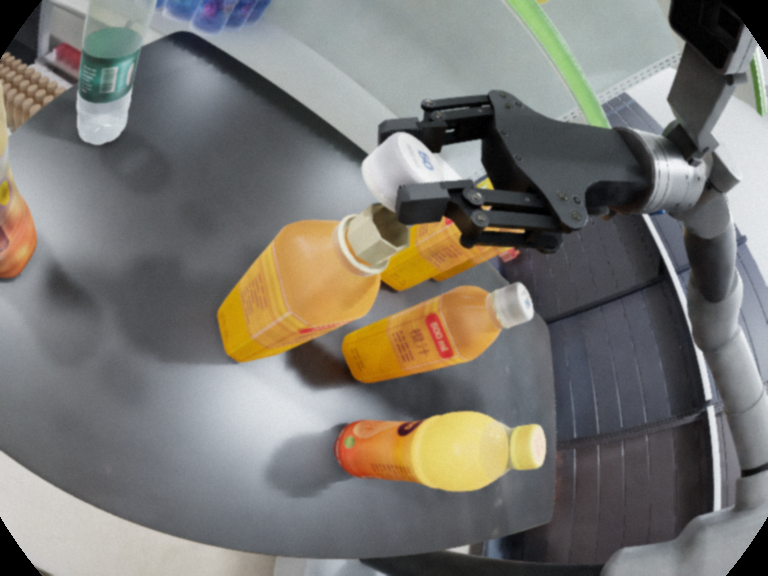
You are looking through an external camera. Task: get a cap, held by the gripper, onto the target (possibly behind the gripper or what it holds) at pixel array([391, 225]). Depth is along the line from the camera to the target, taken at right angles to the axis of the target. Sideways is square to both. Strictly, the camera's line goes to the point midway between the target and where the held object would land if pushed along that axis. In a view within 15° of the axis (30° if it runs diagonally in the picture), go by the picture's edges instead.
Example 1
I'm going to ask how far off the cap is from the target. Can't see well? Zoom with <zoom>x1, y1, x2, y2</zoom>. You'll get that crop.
<zoom>300, 140, 460, 300</zoom>
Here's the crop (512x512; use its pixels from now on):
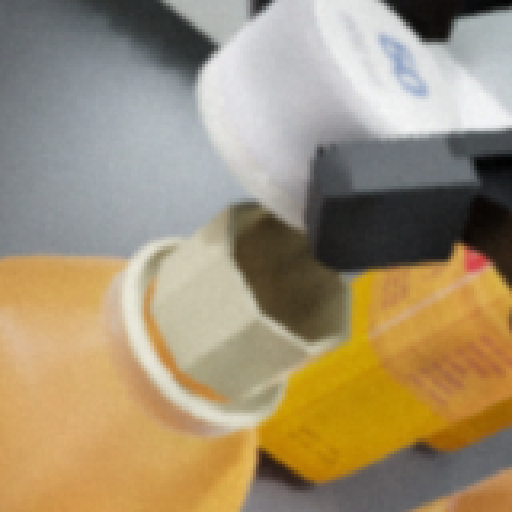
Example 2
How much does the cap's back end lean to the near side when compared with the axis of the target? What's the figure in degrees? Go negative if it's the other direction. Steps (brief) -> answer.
If it were straight, the cap would be seen about 60° from end-on
It's seen about 60° from end-on
Its back end leans 60 - 60 = 0°
Final answer: 0
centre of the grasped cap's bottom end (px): (285, 142)
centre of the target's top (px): (292, 272)
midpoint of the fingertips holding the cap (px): (278, 95)
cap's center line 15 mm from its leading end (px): (359, 83)
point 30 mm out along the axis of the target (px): (449, 167)
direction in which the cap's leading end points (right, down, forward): [-0.66, 0.35, 0.67]
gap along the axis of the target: 9.4 mm
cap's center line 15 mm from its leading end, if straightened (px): (360, 84)
